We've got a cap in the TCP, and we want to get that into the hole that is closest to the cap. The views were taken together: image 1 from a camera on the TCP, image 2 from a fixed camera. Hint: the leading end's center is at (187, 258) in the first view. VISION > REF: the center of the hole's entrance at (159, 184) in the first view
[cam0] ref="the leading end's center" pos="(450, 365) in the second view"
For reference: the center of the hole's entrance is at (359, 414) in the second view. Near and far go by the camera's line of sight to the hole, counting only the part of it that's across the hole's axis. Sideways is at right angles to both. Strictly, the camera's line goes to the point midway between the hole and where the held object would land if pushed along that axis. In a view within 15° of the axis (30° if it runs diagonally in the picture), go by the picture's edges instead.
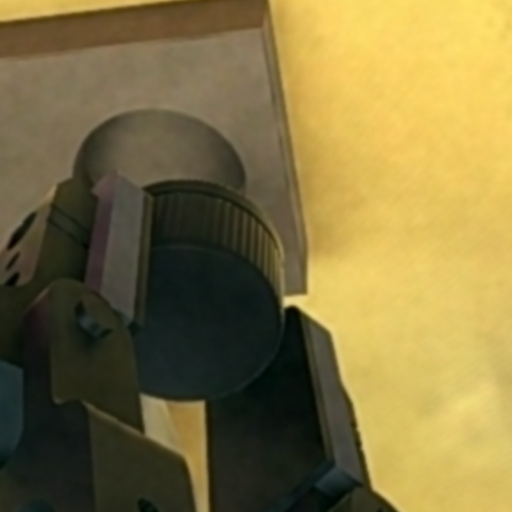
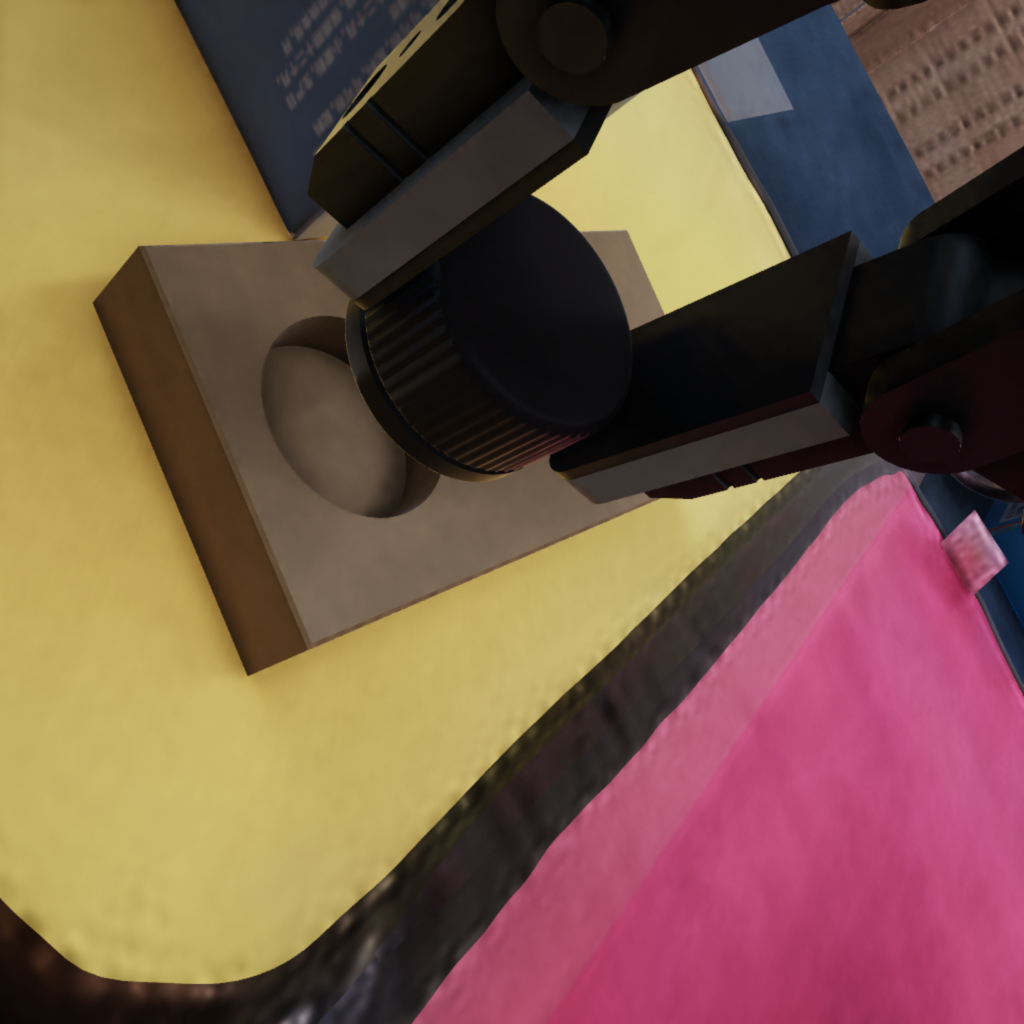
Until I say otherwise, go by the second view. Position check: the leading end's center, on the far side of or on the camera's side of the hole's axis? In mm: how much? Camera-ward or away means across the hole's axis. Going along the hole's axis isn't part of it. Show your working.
The second view: leading end at (450, 365), hole at (359, 414)
The first view: leading end at (187, 258), hole at (159, 184)
Let g be the gap along the axis, d the offset away from the second view's camera, and s the offset downward in the second view
s ≈ 1.4 mm
In the second view it looks 12.5 mm out along the axis: 0.69 g + 0.73 d = 12.5
In the first view it looks 7.0 mm across the axis (right is positive): -0.79 d - 0.61 s = 7.0
Solving: g = 28.6 mm, d = -9.9 mm
So: 9.9 mm to the camera's side
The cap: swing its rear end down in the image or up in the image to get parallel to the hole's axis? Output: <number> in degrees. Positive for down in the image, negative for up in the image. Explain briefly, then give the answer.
Leading end at (450, 365)
10 mm back along its center line: (503, 331)
If it were straight, that would be at (504, 328)
The difference has a component of 2.1 px down in the image
At about 8.82 px/mm, that's 2.1 / 8.82 = 0.2 mm
Its rear end leans asin(0.2 / 10) = 1° that way, so its leading end points up in the image
So: -1
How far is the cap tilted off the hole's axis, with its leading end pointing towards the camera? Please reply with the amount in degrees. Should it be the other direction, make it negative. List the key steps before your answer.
If it were straight, the cap would be seen about 49° from end-on
It's seen about 46° from end-on
Its rear end leans 49 - 46 = 3° towards the camera, so its leading end points away from the camera
So: -3
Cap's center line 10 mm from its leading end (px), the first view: (183, 297)
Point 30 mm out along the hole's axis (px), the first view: (136, 288)
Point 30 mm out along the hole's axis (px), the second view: (491, 323)
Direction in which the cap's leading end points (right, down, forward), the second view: [-0.65, 0.28, 0.70]
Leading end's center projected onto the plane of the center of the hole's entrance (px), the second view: (322, 451)
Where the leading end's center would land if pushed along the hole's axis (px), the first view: (203, 160)
